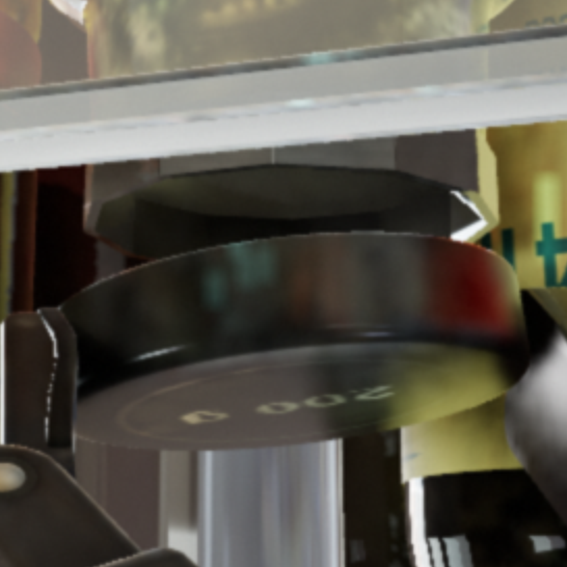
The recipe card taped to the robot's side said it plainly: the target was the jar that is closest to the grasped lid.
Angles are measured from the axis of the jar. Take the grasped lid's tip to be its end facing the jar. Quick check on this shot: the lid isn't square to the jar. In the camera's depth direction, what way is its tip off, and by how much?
Away from the camera, 4°
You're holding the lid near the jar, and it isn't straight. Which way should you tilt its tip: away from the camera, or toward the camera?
toward
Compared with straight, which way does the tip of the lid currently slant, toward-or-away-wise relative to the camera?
Away from the camera
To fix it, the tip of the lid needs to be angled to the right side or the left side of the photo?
It needs to be angled to the right side.
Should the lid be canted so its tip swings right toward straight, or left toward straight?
Right
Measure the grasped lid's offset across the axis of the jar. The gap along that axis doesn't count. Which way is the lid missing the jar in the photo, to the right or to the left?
It's missing it to the left.
